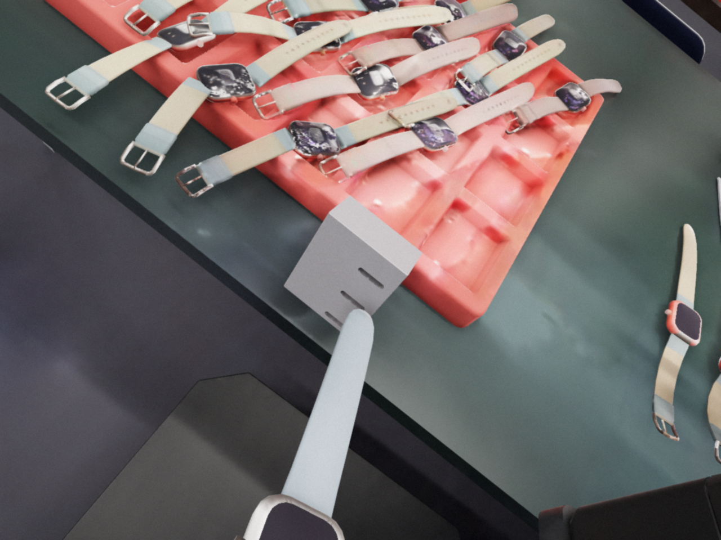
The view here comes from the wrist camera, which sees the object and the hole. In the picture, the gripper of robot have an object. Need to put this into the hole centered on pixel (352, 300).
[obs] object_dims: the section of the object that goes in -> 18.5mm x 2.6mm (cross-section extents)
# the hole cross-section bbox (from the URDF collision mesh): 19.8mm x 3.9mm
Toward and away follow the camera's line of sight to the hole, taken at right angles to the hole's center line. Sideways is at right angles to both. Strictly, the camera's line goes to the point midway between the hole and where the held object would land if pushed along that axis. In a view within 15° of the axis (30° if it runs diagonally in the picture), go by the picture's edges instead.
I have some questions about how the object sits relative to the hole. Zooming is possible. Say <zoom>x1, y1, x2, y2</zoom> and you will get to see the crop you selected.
<zoom>290, 270, 420, 400</zoom>
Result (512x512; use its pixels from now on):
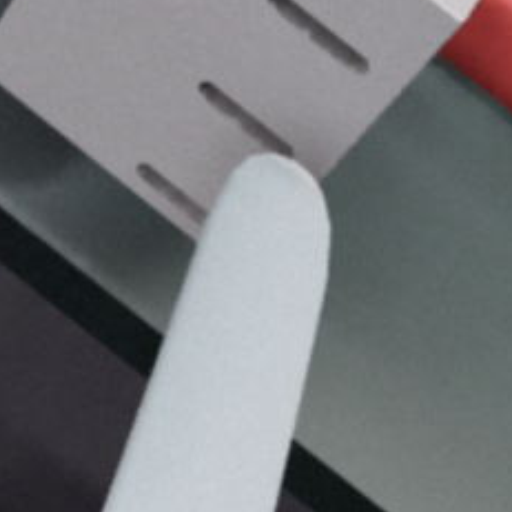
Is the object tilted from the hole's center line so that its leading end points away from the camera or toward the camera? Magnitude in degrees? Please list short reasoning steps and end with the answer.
Leading end at [290, 165]
50 mm back along its center line: [234, 365]
If it were straight, that would be at [149, 365]
The difference has a component of 42.1 px toward the camera
At about 4.77 px/mm, that's 42.1 / 4.77 = 8.8 mm
Its rear end leans asin(8.8 / 50) = 10° that way, so its leading end points away from the camera
So: away, 10°
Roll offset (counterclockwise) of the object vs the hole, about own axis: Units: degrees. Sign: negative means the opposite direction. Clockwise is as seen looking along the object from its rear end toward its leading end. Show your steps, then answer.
Across its leading end, its midline runs from [267, 152] to [312, 178]
Matched to the hole, that would run from [267, 151] to [312, 179]
So it's rolled about 2° counterclockwise
So: 2
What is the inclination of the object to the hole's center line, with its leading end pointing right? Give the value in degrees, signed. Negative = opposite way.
-11
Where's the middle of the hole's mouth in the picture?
[245, 121]
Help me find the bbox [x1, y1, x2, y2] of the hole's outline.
[198, 82, 294, 160]
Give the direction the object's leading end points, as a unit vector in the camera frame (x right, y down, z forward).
[0.16, -0.46, 0.88]
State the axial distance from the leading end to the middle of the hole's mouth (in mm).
5.5 mm
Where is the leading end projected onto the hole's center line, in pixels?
[232, 139]
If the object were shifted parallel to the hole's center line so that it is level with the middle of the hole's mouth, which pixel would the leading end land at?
[303, 147]
